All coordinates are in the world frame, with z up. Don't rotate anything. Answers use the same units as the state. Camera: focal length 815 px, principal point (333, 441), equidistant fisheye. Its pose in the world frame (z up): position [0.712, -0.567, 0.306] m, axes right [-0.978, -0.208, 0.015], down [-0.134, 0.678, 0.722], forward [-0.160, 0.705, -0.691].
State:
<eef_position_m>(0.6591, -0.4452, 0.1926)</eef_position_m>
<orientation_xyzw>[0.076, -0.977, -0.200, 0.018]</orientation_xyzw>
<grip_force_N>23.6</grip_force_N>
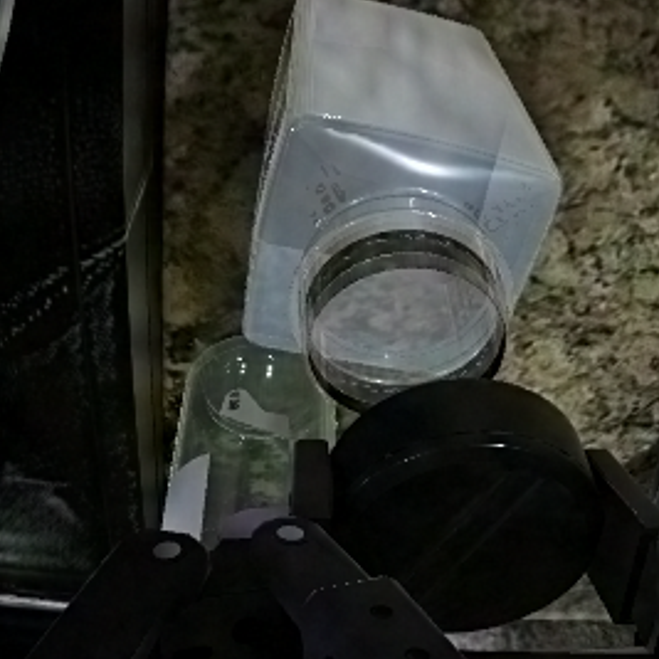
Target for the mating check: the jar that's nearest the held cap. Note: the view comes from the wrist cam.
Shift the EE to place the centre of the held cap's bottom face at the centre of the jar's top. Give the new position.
(0.6681, -0.4506, 0.1586)
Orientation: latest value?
[0.076, -0.977, -0.200, 0.018]
